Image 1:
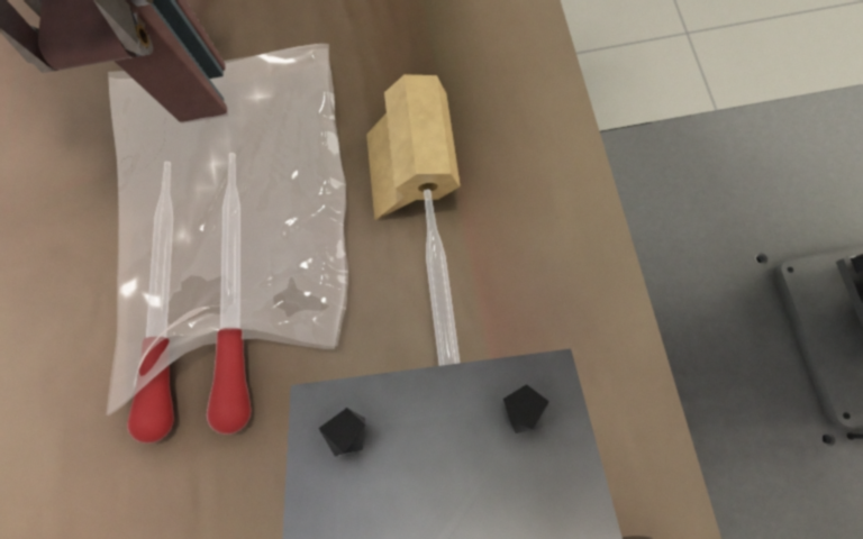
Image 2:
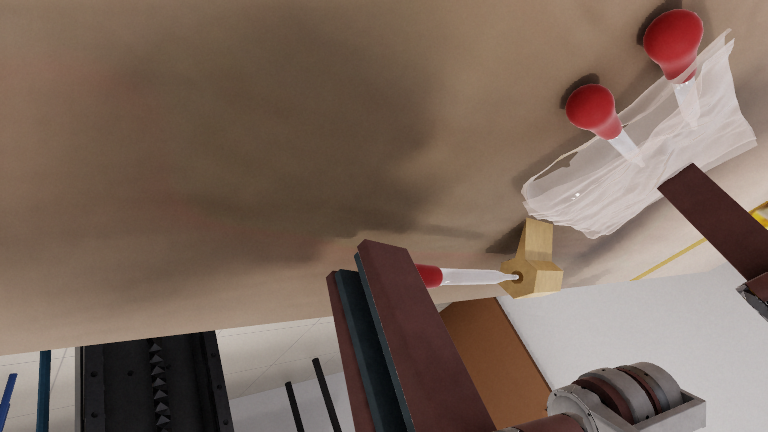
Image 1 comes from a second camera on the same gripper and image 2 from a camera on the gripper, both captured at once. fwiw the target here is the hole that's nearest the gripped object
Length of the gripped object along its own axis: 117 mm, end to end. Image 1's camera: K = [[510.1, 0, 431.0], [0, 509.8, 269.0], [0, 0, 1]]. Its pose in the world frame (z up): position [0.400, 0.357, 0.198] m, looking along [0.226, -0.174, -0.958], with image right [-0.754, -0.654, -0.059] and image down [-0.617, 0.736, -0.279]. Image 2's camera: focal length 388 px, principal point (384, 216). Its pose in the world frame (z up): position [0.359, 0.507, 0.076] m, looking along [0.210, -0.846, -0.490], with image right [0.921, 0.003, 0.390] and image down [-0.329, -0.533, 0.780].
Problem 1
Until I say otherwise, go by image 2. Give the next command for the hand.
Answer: It's lined up and straight, so push it straight in.
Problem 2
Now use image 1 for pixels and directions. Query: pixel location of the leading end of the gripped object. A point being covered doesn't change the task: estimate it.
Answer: (427, 191)
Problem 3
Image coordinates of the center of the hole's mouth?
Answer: (428, 187)
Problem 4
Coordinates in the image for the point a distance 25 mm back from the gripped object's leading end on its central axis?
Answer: (435, 254)
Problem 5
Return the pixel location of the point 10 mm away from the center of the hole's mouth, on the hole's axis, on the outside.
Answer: (431, 212)
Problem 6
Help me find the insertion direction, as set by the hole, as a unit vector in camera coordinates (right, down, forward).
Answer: [-0.12, -0.95, 0.28]
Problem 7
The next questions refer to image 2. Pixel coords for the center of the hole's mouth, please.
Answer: (516, 277)
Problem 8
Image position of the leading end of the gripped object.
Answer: (516, 277)
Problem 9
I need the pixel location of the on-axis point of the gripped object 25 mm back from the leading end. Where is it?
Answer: (495, 276)
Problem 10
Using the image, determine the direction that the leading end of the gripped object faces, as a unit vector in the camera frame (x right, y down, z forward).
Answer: [0.68, 0.12, 0.72]
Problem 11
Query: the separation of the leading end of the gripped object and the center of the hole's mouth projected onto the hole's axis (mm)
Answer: 1.4
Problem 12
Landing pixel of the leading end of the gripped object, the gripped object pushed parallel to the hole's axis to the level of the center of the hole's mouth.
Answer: (517, 277)
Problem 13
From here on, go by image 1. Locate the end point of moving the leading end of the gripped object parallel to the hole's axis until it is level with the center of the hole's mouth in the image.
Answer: (426, 187)
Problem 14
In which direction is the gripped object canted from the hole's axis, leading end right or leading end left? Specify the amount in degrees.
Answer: 0°
